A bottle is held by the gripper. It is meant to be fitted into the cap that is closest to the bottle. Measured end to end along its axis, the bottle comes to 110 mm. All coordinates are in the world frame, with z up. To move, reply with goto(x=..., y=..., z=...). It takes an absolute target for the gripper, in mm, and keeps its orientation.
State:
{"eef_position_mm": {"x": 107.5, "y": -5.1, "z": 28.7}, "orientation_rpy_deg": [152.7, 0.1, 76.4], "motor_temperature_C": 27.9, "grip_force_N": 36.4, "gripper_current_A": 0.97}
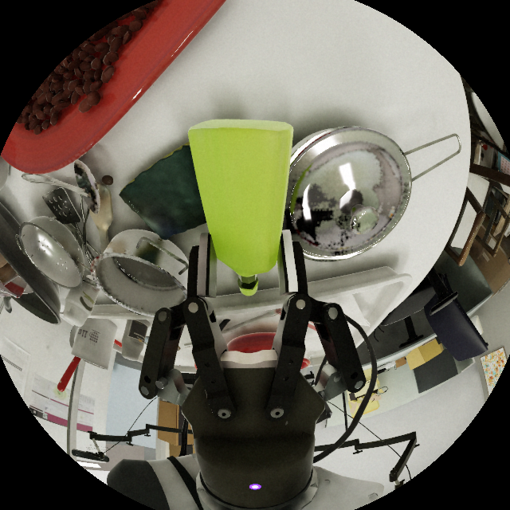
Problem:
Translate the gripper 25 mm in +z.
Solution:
goto(x=107.5, y=-5.1, z=53.7)

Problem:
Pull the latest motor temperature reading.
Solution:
27.9 C
